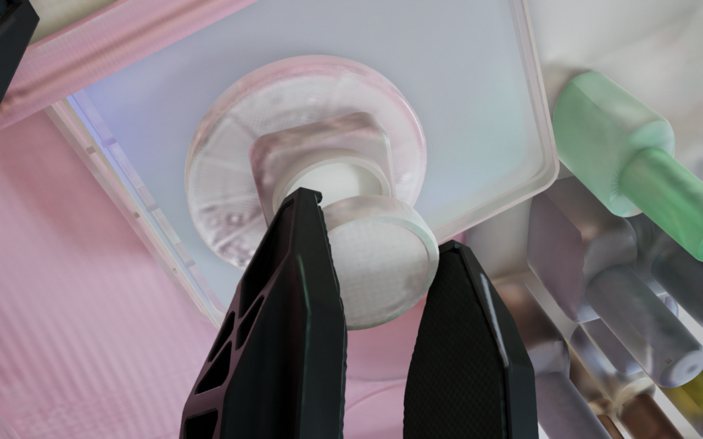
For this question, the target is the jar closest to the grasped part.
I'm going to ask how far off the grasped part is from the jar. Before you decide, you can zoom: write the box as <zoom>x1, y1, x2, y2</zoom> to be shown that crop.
<zoom>200, 90, 440, 330</zoom>
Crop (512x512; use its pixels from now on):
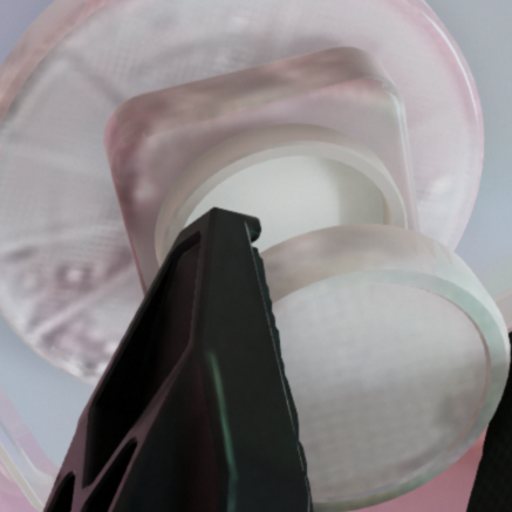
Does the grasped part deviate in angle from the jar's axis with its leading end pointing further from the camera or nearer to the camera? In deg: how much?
further, 1.3 degrees
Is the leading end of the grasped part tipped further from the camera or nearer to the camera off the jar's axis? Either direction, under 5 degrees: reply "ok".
ok
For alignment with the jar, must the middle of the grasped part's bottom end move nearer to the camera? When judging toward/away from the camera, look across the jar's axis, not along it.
yes
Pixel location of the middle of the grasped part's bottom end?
[335, 356]
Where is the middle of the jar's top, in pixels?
[288, 247]
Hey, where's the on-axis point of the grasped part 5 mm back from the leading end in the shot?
[351, 388]
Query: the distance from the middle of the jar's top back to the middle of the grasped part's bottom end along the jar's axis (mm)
15.8 mm
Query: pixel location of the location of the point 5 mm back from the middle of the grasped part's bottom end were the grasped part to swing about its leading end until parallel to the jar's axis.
[351, 389]
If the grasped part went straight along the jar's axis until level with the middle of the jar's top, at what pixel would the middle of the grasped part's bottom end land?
[292, 263]
